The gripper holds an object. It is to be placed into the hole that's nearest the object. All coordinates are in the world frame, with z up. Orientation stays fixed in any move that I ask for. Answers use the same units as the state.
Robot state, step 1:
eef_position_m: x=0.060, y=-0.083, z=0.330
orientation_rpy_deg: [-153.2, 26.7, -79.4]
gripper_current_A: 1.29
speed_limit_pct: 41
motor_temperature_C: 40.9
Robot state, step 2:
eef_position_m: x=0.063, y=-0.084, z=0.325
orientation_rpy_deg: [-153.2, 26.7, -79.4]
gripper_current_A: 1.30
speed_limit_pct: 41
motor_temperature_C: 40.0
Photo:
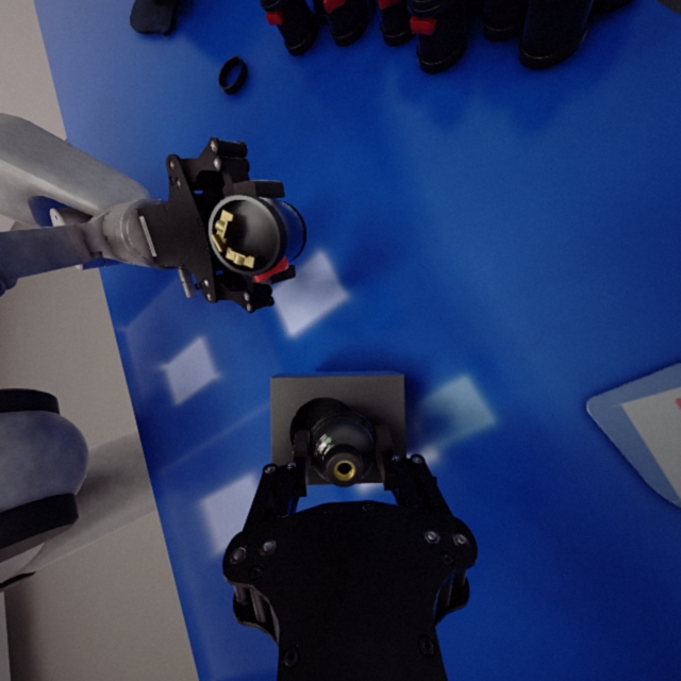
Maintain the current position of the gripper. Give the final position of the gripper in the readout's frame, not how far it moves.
x=0.063, y=-0.084, z=0.325
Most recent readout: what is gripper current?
1.30 A
